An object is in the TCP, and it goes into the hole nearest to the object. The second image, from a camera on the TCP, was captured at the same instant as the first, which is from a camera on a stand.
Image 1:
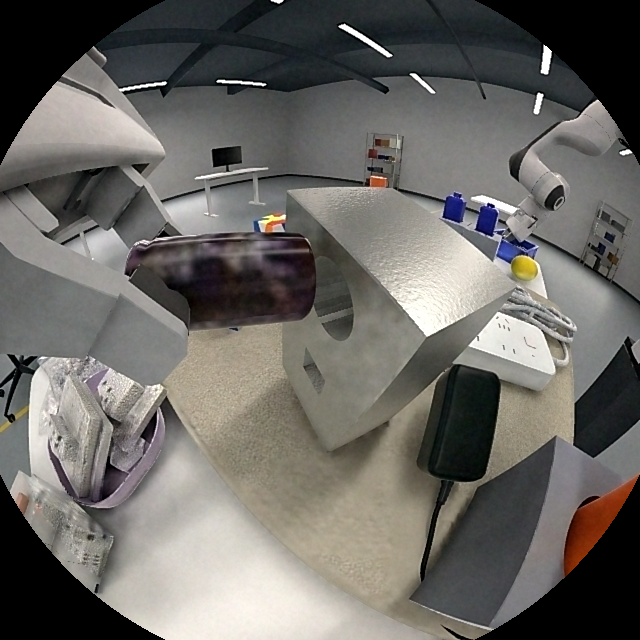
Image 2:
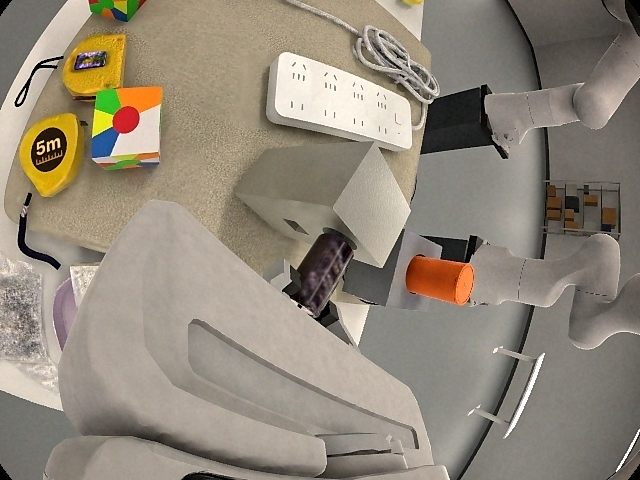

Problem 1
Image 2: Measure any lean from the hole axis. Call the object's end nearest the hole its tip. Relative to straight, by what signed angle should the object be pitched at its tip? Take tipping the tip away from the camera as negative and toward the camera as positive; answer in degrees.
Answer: +11°
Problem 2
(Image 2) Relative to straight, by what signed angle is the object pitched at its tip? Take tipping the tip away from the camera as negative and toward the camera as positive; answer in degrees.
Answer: -11°
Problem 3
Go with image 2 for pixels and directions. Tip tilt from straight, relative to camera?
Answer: 11° away from the camera.
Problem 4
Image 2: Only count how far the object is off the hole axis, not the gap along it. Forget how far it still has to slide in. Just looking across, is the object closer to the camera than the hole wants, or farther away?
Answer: closer
